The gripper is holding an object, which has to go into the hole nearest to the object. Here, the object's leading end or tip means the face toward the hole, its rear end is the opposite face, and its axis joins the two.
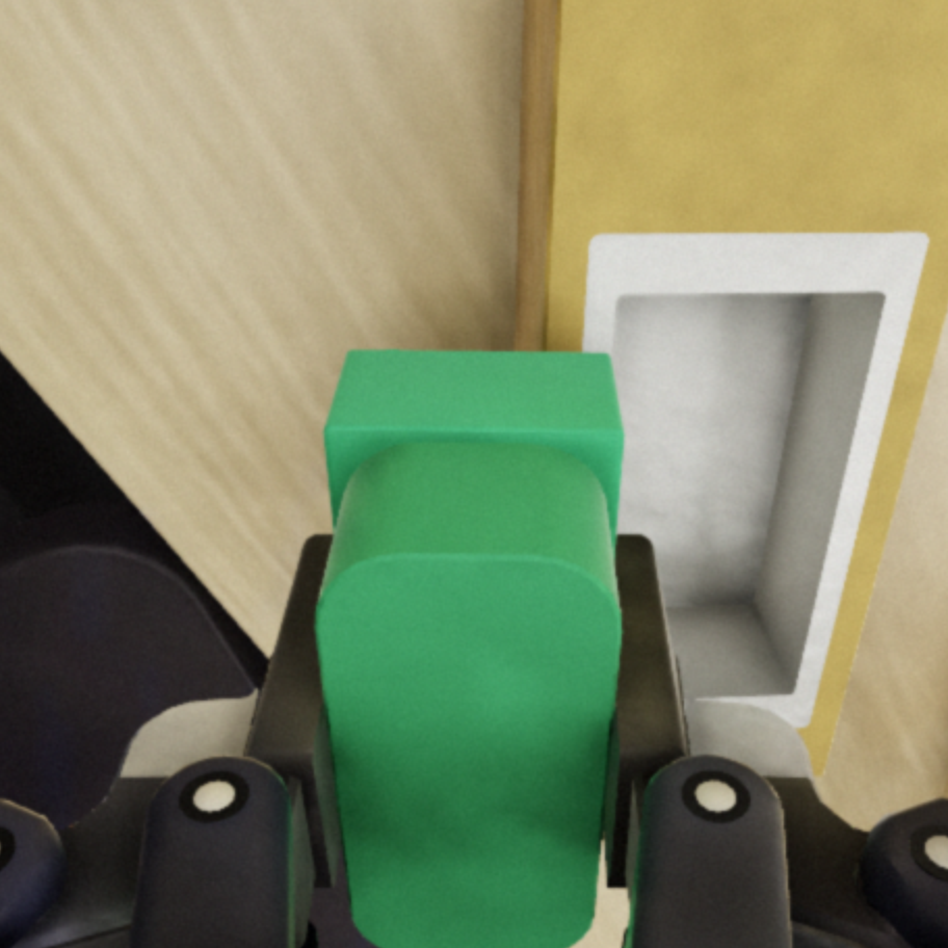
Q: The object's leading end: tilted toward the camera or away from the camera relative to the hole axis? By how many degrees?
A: 0 degrees
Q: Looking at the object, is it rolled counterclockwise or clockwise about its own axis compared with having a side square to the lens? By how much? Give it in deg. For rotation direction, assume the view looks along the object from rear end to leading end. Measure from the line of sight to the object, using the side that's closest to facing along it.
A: counterclockwise, 2 degrees
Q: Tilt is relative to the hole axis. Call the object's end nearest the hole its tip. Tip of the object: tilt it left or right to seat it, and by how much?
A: Left by 5°
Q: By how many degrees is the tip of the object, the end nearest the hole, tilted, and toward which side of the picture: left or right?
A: 5° to the right
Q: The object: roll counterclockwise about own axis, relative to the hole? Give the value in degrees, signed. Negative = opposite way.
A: 1
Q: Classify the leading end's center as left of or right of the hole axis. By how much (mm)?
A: left, 32.6 mm
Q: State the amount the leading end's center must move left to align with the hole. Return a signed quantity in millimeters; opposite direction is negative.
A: -32.6
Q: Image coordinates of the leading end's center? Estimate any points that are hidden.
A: [479, 568]
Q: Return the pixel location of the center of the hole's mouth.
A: [717, 521]
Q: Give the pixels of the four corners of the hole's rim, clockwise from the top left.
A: [616, 294], [887, 291], [794, 694], [583, 702]
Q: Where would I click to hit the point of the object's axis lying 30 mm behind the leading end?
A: [472, 729]
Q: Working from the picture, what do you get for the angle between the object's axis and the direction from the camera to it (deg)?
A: 36 degrees
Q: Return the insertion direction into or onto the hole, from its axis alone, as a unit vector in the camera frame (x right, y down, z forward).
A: [-0.08, -0.57, 0.82]
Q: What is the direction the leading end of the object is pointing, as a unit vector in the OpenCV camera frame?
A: [0.01, -0.59, 0.81]
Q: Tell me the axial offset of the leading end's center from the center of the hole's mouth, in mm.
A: 4.4 mm
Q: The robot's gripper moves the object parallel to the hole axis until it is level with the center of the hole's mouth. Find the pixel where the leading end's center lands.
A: [477, 550]
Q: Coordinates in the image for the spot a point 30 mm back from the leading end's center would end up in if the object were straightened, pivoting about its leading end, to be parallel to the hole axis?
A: [495, 724]
